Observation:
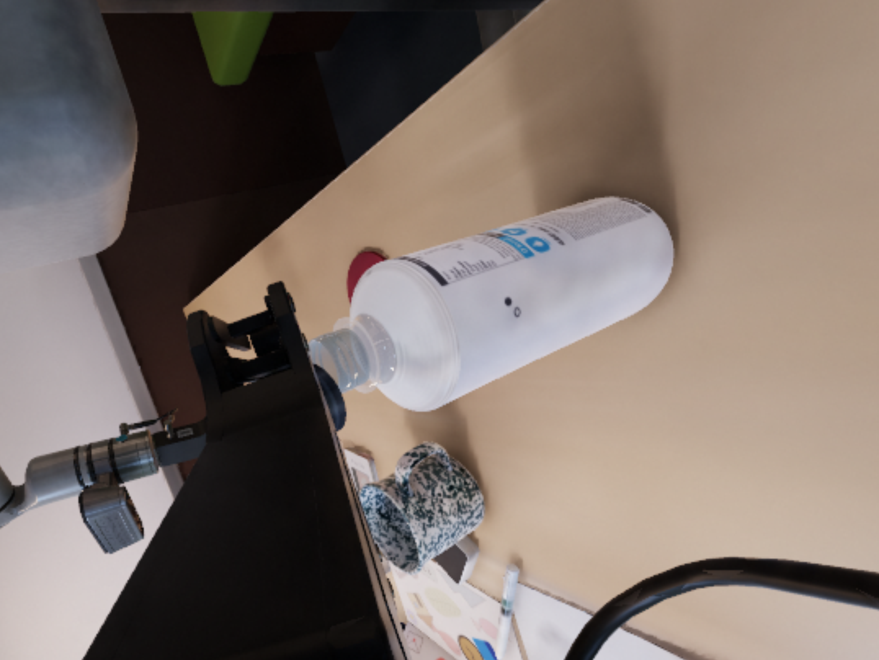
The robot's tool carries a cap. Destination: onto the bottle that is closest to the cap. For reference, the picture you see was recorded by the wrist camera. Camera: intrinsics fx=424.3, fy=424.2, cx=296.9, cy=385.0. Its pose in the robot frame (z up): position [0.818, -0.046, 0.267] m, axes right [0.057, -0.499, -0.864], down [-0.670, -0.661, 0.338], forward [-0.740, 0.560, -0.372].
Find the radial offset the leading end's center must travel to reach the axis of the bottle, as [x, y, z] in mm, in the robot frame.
[8.0, 7.3, 0.0]
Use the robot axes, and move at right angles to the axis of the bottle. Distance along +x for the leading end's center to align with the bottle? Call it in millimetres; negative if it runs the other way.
8.0
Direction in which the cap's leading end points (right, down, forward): [0.77, -0.40, 0.49]
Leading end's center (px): [320, 397]
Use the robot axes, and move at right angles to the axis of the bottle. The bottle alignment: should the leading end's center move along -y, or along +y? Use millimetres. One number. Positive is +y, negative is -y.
7.3
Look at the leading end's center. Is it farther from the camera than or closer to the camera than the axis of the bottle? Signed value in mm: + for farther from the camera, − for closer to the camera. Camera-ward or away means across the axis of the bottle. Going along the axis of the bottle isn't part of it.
2.2
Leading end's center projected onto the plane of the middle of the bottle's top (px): [329, 393]
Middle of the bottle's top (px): [321, 368]
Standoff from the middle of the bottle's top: 4.4 mm
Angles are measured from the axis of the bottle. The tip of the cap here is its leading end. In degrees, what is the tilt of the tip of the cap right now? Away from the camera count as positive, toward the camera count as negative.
+8°
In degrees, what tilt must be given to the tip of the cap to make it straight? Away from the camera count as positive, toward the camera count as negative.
-8°
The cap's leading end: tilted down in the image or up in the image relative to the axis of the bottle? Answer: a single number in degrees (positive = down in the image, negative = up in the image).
-5
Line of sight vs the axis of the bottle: 64°
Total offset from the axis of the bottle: 10.8 mm
